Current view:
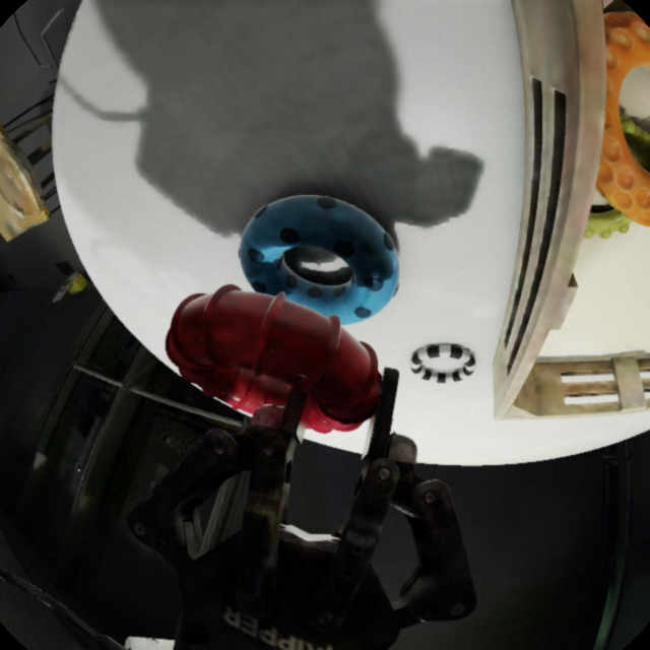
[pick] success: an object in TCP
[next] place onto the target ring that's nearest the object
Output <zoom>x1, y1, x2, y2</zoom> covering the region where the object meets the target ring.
<zoom>140, 110, 430, 400</zoom>
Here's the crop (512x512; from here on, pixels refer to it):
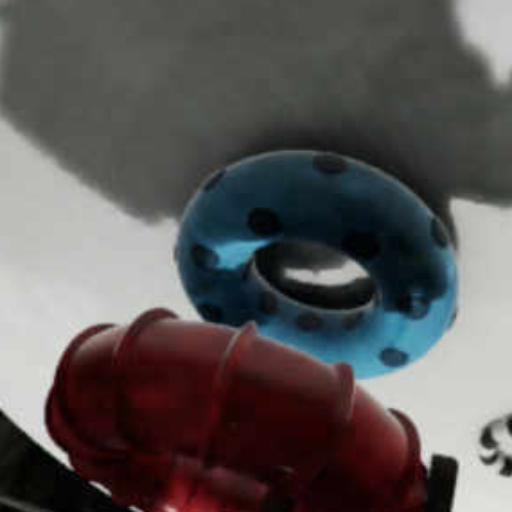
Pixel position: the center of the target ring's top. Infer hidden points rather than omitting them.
(302, 312)
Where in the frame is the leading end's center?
(249, 414)
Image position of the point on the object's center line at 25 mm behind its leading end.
(218, 500)
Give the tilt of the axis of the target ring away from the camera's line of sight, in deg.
51°
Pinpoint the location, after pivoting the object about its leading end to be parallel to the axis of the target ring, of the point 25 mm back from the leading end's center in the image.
(220, 501)
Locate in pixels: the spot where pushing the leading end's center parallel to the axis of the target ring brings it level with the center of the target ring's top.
(293, 290)
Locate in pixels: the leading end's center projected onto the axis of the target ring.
(261, 434)
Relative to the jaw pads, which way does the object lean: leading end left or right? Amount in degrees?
0°
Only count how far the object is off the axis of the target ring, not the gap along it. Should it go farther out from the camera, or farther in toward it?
Farther out from the camera, 9.2 mm.
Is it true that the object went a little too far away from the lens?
No
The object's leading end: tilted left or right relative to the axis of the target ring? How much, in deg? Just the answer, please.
right, 1°
